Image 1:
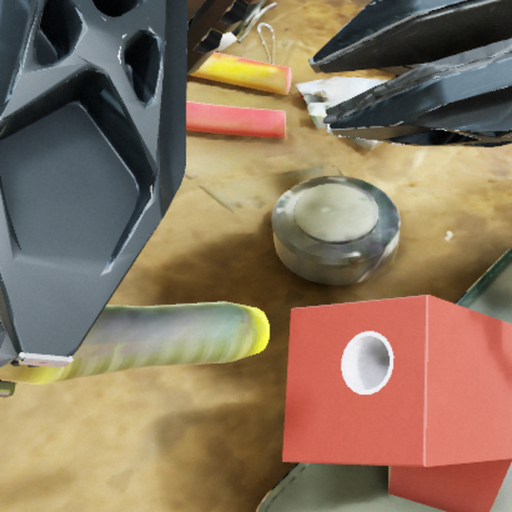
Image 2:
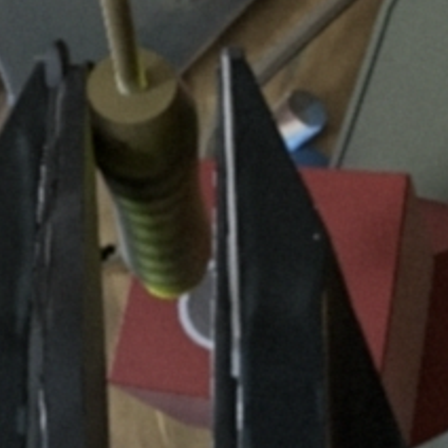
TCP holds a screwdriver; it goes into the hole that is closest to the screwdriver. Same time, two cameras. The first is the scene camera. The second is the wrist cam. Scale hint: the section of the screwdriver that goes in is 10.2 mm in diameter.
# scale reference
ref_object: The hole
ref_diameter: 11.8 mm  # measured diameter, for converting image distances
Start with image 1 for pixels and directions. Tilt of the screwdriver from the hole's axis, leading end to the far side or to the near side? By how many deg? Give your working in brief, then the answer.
If it were straight, the screwdriver would be seen about 46° from end-on
It's seen about 53° from end-on
Its rear end leans 53 - 46 = 7° to the far side, so its leading end points to the near side
Answer: 7° to the near side

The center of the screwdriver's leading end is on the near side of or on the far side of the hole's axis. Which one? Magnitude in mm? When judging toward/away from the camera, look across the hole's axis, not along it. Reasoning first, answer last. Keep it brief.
Image 1: leading end at (254, 330), hole at (366, 362)
Image 2: leading end at (173, 266), hole at (227, 303)
Let g be the gap along the axis, d the offset away from image 1's camera, and s the offset downward in image 1
s ≈ -2.6 mm
In image 1 it looks 20.2 mm out along the axis: 0.6 g + 0.8 d + 0.01 s = 20.2
In image 2 it looks 7.5 mm out along the axis: 0.32 g - 0.84 d + 0.43 s = 7.5
Solving: g = 31.4 mm, d = 1.7 mm
Answer: 1.7 mm to the far side
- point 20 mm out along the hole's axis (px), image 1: (304, 353)
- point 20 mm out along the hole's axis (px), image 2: (191, 267)
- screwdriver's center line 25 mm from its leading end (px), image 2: (150, 166)
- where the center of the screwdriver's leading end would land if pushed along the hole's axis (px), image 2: (233, 324)
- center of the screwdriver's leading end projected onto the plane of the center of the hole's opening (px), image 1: (362, 349)

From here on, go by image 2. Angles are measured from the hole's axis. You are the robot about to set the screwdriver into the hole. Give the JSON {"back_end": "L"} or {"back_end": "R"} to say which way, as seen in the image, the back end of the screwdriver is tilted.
{"back_end": "R"}
